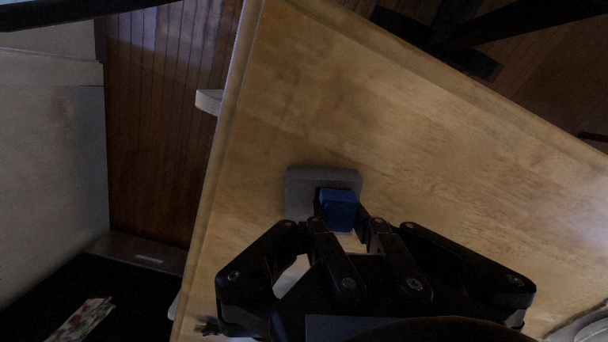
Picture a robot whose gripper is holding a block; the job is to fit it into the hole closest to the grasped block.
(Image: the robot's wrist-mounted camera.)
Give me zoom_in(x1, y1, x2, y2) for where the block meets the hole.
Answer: zoom_in(280, 150, 380, 250)
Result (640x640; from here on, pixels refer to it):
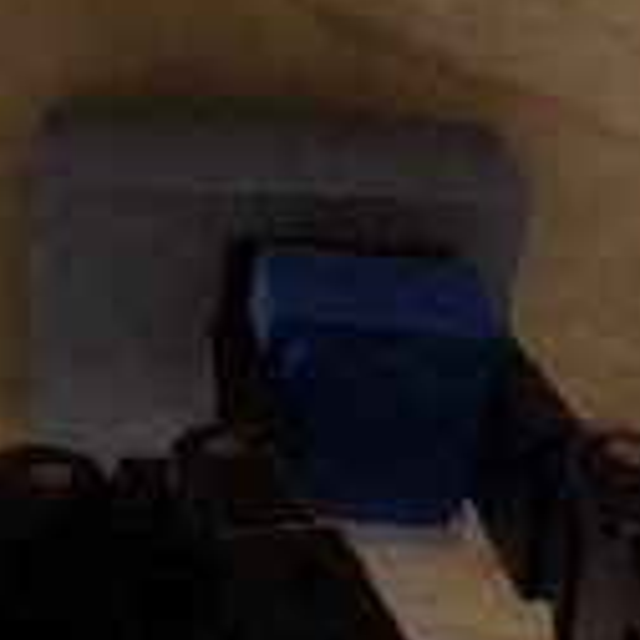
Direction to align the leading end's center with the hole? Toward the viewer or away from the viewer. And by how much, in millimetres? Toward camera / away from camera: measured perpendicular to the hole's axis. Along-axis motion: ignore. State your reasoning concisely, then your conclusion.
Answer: Leading end at (348, 344), hole at (328, 336)
Gap along the axis ≈ 5.9 mm
Pushed straight in, it lands at (342, 322)
Its miss has a component of 11.6 px toward the viewer
Scale that way ≈ 5.3 px/mm
Offset = 11.6 / 5.3 = 2.2 mm
Answer: Away, 2.2 mm
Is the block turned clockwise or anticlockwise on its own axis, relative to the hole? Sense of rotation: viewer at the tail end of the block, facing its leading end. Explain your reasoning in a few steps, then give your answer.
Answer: Across its leading end, its midline runs from (243, 334) to (451, 354)
Matched to the hole, that would run from (242, 340) to (453, 348)
So it's rolled about 4° clockwise
Answer: Clockwise
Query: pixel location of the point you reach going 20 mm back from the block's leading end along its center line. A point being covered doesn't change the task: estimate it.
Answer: (370, 428)
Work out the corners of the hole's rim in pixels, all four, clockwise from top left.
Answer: (229, 239), (451, 250), (420, 425), (214, 416)
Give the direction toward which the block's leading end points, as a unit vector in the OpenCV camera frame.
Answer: [0.01, -0.41, 0.91]
